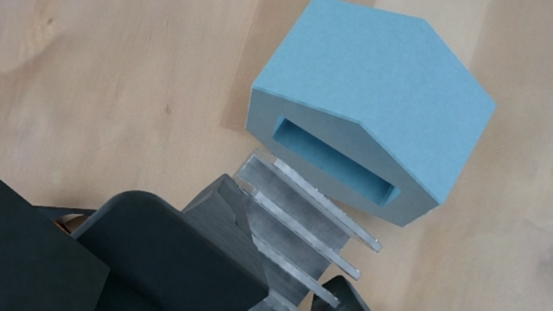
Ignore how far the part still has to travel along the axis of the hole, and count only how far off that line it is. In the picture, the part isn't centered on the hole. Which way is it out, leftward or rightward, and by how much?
Rightward, 1.6 mm

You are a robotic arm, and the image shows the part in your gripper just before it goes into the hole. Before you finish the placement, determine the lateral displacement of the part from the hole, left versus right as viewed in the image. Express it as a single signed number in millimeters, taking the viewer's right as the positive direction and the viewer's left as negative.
+1.6 mm

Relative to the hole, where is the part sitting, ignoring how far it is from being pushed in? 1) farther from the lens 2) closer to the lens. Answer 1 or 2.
2

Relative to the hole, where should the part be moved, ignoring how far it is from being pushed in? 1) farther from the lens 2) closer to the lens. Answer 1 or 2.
1

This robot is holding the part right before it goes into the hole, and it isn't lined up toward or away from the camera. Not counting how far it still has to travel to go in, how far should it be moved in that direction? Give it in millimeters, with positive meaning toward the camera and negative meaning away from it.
-12.5 mm

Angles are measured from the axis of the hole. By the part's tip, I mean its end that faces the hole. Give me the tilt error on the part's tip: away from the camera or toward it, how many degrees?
Toward the camera, 11.3°

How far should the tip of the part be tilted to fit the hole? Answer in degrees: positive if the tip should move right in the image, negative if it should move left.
-5.8°

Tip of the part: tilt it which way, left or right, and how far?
5.8° to the left
